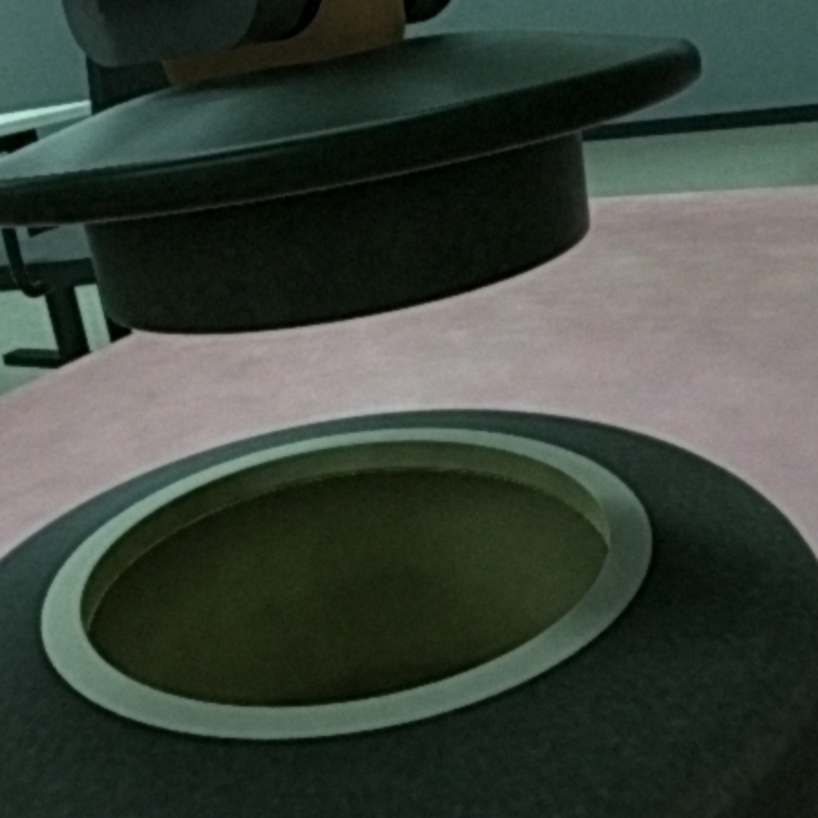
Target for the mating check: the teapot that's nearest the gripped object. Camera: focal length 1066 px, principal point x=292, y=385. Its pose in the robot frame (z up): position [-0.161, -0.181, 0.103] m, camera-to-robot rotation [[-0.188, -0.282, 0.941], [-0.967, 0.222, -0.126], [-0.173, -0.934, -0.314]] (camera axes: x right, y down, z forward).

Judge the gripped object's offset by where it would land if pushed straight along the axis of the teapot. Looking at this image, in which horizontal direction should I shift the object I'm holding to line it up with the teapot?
To the left.
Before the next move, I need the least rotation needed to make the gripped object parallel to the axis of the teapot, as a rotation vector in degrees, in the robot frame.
[0, -1, 0]
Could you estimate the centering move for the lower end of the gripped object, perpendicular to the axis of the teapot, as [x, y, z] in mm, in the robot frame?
[2.4, 4.5, 0.0]
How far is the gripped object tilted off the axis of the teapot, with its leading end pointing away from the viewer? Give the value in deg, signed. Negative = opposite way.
-1
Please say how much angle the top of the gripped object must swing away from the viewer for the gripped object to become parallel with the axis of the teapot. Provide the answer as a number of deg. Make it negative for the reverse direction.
-1
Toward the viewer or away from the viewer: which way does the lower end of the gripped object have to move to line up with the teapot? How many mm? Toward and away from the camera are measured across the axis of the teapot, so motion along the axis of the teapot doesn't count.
away, 1.6 mm
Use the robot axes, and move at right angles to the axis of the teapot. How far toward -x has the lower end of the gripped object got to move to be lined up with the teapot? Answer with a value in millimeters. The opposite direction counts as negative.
-2.4
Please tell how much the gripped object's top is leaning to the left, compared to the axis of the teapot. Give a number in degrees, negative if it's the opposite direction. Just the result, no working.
1
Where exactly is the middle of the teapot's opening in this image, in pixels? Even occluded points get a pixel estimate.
x=337, y=543
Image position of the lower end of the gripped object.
x=342, y=260
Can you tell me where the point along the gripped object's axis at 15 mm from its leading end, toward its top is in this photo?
x=312, y=85
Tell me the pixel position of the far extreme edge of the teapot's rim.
x=326, y=446
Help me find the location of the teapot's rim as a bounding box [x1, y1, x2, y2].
[78, 439, 609, 704]
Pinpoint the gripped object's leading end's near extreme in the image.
x=360, y=319
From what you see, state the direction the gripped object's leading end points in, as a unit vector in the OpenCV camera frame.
[0.18, 0.94, 0.30]
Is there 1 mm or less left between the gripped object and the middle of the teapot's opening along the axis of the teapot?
no
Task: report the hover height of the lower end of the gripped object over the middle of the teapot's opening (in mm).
27.8 mm
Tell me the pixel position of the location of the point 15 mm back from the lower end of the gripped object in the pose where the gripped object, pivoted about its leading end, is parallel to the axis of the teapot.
x=314, y=85
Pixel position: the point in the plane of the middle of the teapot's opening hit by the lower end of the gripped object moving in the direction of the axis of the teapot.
x=388, y=543
